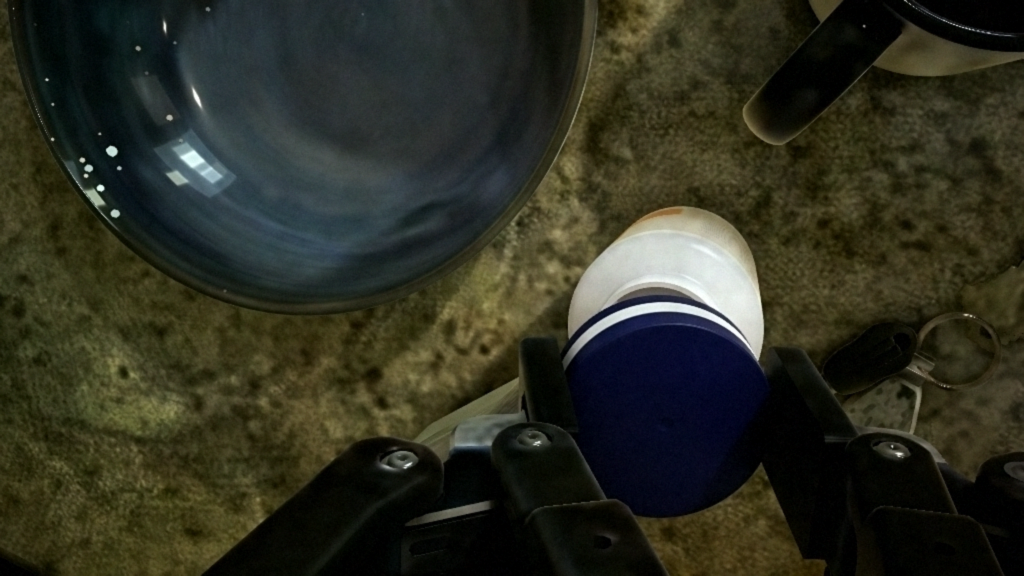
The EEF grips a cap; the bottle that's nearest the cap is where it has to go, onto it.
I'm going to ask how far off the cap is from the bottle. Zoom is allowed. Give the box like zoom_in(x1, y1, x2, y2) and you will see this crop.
zoom_in(420, 210, 750, 540)
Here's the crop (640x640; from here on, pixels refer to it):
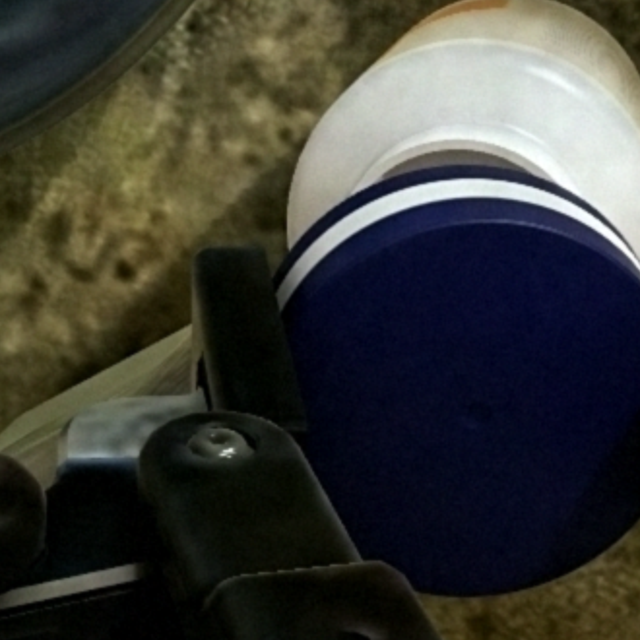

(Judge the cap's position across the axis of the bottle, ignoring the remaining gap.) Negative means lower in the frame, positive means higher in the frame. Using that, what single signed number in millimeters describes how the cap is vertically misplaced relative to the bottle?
+1 mm

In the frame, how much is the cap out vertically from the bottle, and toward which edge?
1 mm, toward the top edge

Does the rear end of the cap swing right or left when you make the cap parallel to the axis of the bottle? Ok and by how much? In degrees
left, 13 degrees

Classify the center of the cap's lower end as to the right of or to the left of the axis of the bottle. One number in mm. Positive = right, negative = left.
+3

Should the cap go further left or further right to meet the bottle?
left

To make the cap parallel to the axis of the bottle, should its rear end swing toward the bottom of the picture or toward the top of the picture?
up

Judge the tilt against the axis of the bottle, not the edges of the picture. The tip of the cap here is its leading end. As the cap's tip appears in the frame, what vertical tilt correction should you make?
Tip tilted down

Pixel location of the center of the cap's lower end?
x=454, y=354

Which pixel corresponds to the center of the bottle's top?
x=458, y=267

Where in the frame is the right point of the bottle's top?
x=594, y=275

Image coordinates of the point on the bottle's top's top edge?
x=462, y=137

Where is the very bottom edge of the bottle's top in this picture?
x=455, y=394

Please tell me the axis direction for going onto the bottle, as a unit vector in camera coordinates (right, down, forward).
[0.24, -0.17, 0.96]

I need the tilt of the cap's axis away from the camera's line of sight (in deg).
27 degrees

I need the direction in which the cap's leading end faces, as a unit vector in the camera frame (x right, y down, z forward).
[0.00, -0.32, 0.95]

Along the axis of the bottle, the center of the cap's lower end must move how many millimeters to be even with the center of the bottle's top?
Can't tell exactly when looking along the axis: about 35 to 58 mm. A look from the side would help.

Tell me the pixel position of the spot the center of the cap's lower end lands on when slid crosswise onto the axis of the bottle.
x=425, y=361

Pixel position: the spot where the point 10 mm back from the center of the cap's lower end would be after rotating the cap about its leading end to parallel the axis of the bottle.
x=445, y=383

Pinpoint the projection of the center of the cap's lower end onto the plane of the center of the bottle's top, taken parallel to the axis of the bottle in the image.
x=482, y=261
